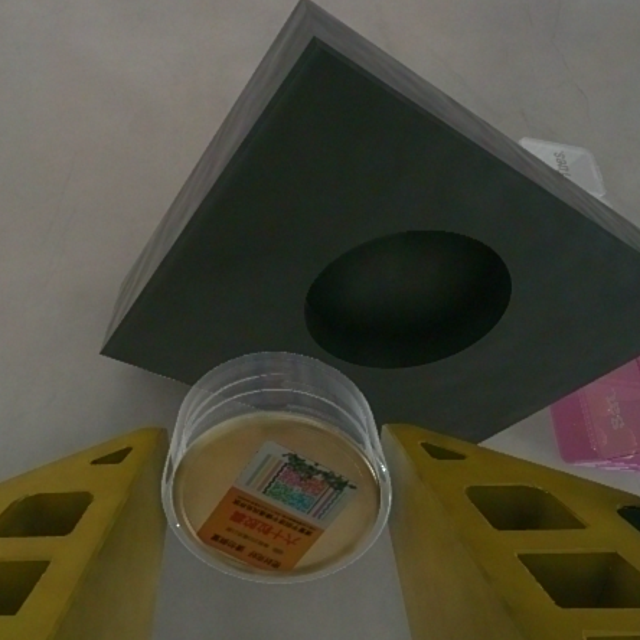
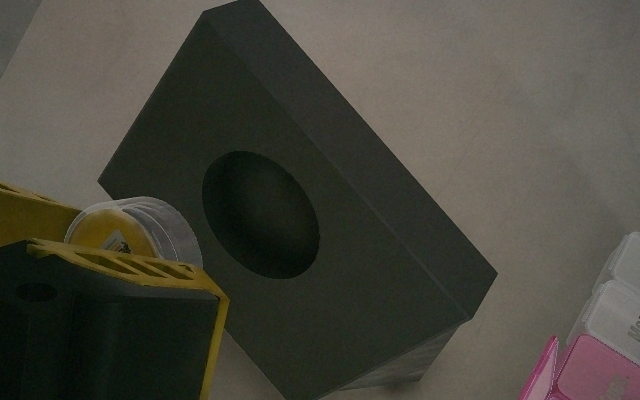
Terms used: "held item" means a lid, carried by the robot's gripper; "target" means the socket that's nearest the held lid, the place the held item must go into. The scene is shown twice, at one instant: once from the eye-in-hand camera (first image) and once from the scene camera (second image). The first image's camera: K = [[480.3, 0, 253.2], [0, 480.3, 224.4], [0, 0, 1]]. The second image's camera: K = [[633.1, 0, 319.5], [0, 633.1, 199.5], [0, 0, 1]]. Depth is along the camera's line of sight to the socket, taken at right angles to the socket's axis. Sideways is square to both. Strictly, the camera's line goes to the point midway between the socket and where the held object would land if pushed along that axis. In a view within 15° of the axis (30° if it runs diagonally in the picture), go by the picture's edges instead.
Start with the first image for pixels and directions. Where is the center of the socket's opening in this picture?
[404, 308]
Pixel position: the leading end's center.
[274, 437]
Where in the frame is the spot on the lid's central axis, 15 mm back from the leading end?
[275, 502]
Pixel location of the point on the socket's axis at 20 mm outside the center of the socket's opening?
[433, 401]
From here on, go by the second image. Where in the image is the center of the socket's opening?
[258, 217]
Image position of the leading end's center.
[149, 263]
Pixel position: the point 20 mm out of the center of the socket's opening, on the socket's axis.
[212, 252]
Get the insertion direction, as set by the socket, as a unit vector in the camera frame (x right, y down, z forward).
[0.51, -0.43, 0.75]
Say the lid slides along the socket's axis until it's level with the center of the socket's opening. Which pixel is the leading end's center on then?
[185, 237]
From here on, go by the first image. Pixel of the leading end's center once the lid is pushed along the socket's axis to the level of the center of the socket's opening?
[273, 367]
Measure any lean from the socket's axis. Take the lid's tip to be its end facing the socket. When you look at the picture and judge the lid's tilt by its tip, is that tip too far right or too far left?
The tip is too far left.
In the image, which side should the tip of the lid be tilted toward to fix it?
Right
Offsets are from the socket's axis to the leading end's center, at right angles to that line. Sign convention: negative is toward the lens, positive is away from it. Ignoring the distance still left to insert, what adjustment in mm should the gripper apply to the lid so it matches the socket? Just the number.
-14.4
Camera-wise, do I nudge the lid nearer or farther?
nearer
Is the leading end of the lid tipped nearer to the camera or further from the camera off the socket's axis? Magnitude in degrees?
further, 20°
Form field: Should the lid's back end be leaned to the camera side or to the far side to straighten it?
The back end should be leaned 20° to the far side.
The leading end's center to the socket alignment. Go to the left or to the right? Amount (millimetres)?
right, 28.7 mm
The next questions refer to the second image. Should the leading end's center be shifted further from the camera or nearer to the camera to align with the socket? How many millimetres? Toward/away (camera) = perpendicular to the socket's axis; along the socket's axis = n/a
nearer, 31.2 mm
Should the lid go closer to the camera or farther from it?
Closer
